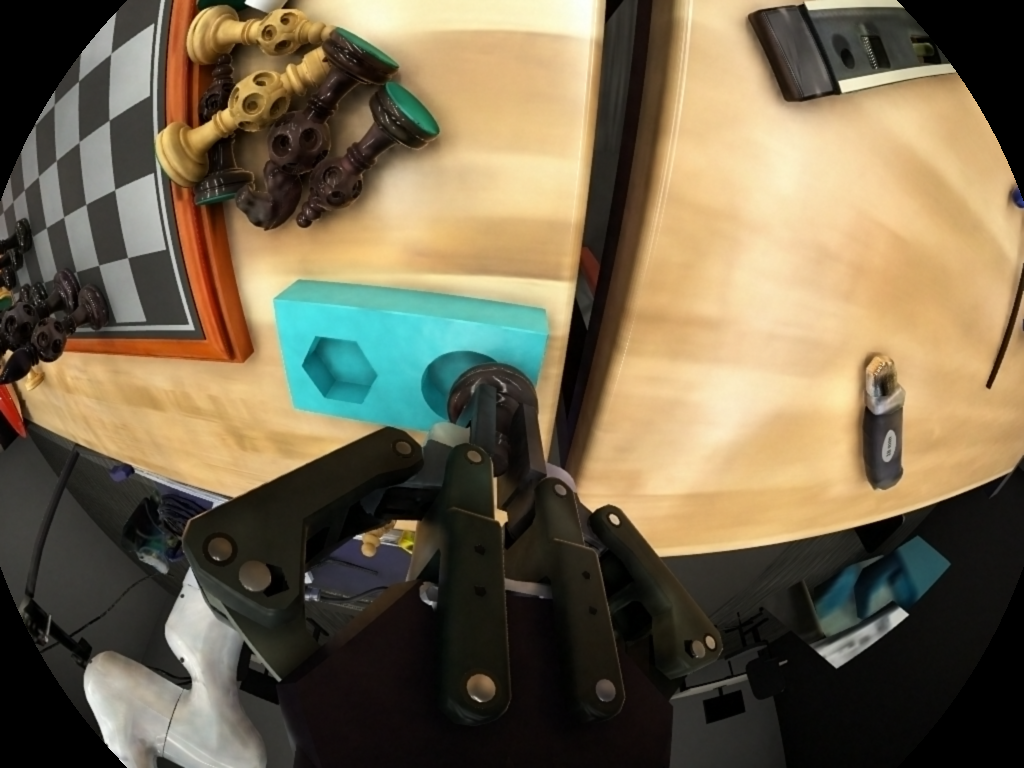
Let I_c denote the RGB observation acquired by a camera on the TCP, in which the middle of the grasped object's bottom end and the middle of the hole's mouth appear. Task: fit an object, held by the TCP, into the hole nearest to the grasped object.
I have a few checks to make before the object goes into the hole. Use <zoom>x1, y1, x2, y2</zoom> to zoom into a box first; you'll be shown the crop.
<zoom>350, 270, 620, 540</zoom>
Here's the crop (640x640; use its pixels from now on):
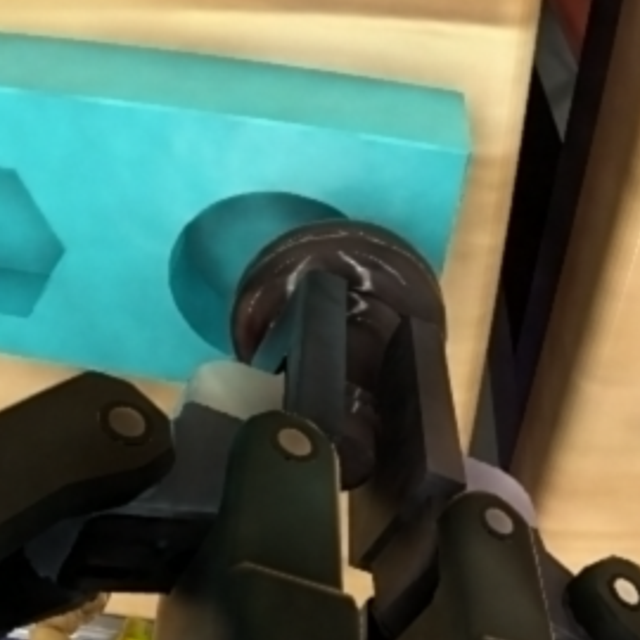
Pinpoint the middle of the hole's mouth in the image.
(274, 285)
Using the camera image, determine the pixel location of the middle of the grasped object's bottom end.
(339, 306)
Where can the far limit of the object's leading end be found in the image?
(325, 386)
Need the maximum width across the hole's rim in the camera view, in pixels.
216
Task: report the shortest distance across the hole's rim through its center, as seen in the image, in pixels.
174
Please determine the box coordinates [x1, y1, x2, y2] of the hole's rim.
[168, 191, 382, 367]
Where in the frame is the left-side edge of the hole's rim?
(166, 269)
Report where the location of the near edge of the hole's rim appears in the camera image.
(286, 190)
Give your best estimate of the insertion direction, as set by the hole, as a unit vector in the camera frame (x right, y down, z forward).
[0.02, -0.58, 0.81]
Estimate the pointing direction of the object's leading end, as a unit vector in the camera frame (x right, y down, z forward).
[-0.03, -0.54, 0.84]
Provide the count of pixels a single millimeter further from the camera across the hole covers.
4.4
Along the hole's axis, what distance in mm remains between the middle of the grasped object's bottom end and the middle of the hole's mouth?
6.8 mm
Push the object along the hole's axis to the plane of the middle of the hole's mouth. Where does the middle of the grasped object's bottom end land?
(341, 283)
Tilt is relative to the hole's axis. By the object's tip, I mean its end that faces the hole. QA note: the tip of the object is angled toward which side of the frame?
Left
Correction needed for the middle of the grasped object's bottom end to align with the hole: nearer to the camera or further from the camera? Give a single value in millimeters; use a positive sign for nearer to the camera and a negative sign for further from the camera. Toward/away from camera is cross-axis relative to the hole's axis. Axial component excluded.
-2.5
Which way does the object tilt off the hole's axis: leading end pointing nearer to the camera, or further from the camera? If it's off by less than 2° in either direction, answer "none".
Further
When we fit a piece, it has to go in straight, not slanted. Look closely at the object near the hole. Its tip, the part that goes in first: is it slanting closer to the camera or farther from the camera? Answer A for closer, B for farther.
B
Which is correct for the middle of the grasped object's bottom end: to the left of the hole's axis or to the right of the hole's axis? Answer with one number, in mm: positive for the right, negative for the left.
+11.8
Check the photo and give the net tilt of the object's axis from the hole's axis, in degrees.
3.8
